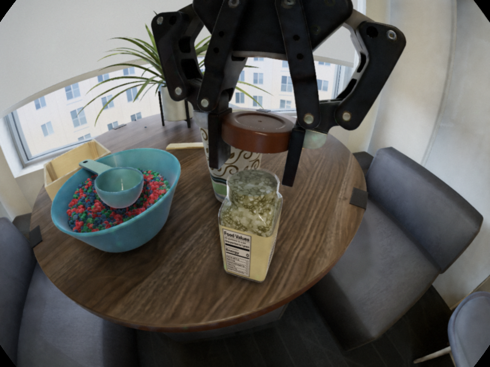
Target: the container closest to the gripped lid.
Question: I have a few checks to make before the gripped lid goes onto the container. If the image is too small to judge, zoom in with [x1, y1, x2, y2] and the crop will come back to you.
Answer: [220, 100, 340, 220]
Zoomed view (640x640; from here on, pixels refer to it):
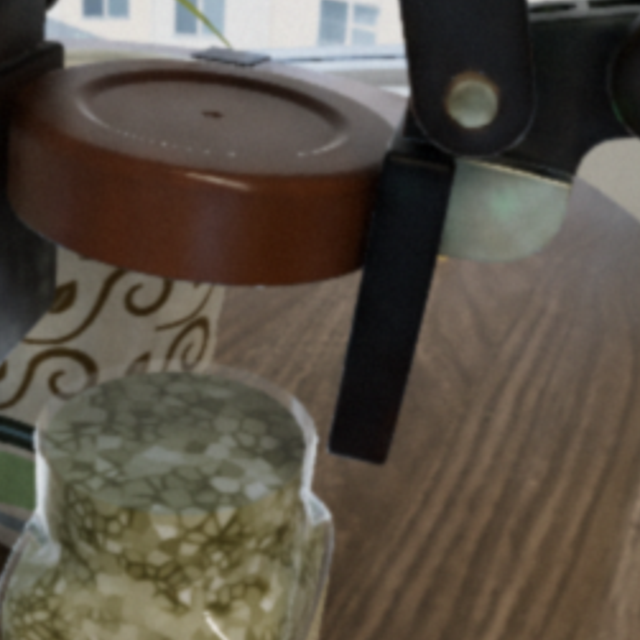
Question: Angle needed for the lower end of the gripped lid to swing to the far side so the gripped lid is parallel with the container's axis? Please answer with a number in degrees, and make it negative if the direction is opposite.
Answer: -1
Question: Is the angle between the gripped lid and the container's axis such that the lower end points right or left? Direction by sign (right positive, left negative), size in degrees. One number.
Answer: -5
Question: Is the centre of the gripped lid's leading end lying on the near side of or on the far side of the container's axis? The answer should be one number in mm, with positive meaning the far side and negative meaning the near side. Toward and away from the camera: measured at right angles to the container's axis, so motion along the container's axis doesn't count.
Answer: 1
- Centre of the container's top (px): (176, 427)
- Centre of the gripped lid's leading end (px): (201, 202)
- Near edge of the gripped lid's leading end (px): (199, 288)
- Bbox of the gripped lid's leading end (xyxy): [6, 138, 391, 291]
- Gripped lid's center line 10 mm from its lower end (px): (211, 121)
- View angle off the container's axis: 56°
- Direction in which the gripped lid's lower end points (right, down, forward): [-0.09, 0.81, 0.58]
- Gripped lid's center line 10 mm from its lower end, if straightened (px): (203, 121)
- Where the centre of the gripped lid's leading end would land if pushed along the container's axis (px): (192, 425)
